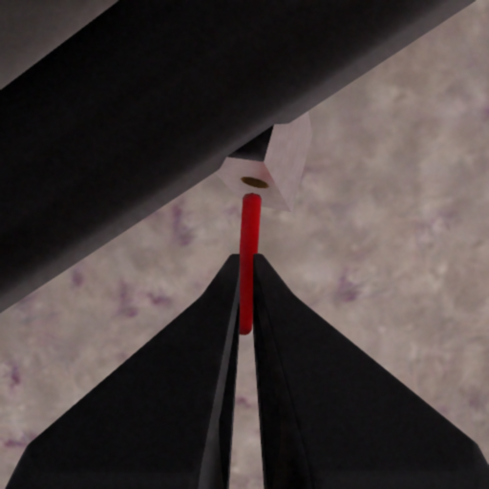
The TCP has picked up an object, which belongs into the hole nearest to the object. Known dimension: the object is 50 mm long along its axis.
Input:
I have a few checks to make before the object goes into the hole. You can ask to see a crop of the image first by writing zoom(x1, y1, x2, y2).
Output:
zoom(180, 160, 310, 290)
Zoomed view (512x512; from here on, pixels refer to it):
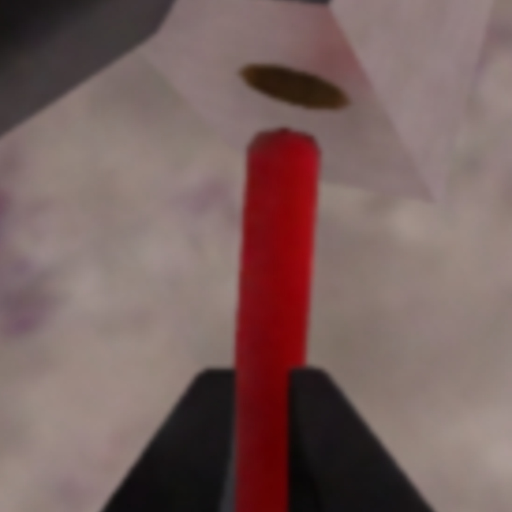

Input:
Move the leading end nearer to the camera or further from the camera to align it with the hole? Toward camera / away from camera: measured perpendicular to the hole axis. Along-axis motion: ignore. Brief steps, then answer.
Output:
Leading end at (285, 128), hole at (294, 88)
Gap along the axis ≈ 2.6 mm
Pushed straight in, it lands at (293, 98)
Its miss has a component of 10.4 px further from the camera
Scale that way ≈ 3.63 px/mm
Offset = 10.4 / 3.63 = 2.9 mm
Answer: Nearer

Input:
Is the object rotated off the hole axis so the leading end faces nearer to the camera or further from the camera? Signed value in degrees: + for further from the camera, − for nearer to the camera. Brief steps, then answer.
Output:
If it were straight, the object would be seen about 74° from end-on
It's seen about 89° from end-on
Its back end leans 89 - 74 = 15° further from the camera, so its leading end points nearer to the camera
Answer: -15

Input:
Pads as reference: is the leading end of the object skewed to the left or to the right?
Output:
Right

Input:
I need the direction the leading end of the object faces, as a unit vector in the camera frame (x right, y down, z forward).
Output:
[0.06, -0.99, -0.15]

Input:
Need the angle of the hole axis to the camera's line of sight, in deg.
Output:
73

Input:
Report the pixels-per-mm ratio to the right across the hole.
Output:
12.1

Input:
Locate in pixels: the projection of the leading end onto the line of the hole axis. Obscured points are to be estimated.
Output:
(286, 118)

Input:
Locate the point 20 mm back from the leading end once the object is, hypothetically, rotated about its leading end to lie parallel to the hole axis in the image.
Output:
(221, 355)
